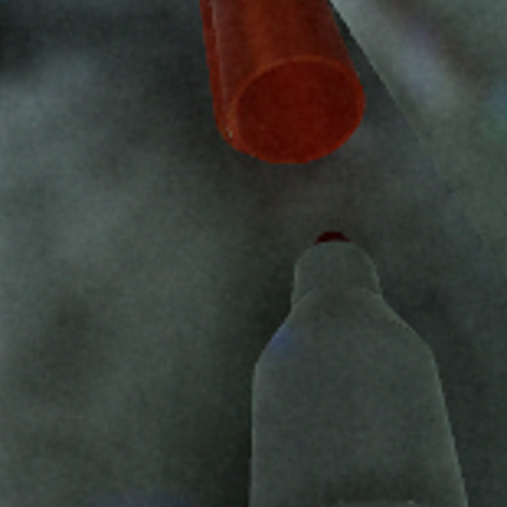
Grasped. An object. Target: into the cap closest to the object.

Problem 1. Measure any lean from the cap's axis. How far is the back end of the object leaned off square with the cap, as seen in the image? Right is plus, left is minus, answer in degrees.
-6°

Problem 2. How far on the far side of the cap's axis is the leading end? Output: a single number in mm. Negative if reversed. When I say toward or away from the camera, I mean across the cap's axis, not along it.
0

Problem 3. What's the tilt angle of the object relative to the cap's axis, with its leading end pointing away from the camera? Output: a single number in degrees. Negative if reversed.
+9

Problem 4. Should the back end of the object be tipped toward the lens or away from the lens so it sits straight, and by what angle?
Away from the lens, 9°

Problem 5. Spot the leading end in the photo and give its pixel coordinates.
[331, 238]

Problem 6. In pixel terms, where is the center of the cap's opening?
[296, 112]

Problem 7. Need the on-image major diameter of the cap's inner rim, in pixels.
124 px

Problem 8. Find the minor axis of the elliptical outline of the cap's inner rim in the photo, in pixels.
95 px

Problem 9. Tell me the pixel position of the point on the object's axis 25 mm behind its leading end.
[355, 492]

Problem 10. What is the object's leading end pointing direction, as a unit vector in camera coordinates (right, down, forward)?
[-0.03, -0.54, 0.84]

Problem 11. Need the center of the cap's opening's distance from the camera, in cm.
8.3 cm

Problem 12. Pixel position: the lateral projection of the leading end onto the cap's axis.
[329, 236]

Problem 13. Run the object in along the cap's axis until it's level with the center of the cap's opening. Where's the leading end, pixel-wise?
[298, 115]
